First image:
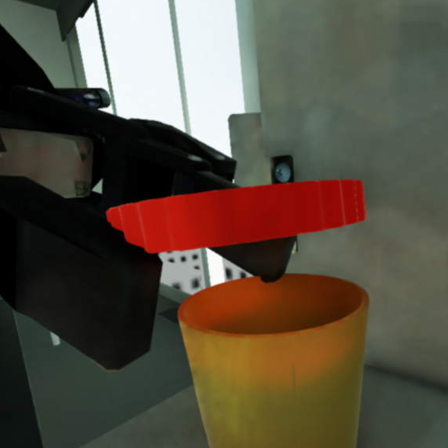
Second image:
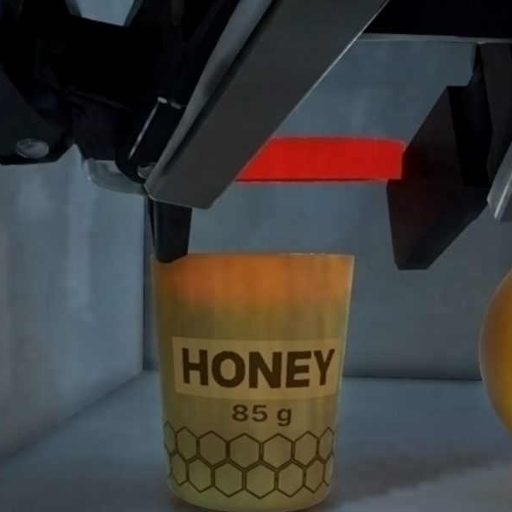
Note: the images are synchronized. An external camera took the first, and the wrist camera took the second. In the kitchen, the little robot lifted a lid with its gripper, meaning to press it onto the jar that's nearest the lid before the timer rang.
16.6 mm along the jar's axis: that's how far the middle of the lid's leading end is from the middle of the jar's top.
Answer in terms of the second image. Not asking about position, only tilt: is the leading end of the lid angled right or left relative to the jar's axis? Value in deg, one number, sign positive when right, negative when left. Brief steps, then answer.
Leading end at (285, 180)
10 mm back along its center line: (286, 134)
If it were straight, that would be at (286, 135)
The difference has a component of 0.2 px right
At about 4.6 px/mm, that's 0.2 / 4.6 = 0.0 mm
Its upper end leans asin(0.0 / 10) = 0° that way
So: 0
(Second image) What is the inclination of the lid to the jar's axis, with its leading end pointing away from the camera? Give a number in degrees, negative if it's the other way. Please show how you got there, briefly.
Leading end at (285, 180)
10 mm back along its center line: (286, 134)
If it were straight, that would be at (286, 135)
The difference has a component of 0.7 px towards the camera
At about 0.78 px/mm, that's 0.7 / 0.78 = 0.9 mm
Its upper end leans asin(0.9 / 10) = 5° that way, so its leading end points away from the camera
So: 5
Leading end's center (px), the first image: (248, 232)
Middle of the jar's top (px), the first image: (275, 296)
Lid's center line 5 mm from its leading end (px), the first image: (244, 209)
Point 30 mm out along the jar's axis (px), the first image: (266, 168)
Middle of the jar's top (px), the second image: (250, 255)
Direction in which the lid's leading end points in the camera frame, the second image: [0.00, 0.99, 0.14]
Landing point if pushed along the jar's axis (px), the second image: (284, 255)
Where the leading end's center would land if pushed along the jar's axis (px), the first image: (254, 305)
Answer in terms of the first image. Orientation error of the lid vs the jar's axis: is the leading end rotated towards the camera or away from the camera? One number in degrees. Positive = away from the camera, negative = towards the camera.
-4
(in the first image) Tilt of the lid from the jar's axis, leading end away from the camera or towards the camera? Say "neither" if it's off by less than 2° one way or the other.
Towards
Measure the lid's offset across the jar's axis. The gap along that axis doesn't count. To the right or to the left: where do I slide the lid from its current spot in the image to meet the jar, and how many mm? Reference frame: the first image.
To the right, 5.1 mm
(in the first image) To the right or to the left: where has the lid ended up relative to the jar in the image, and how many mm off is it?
To the left, 5.1 mm
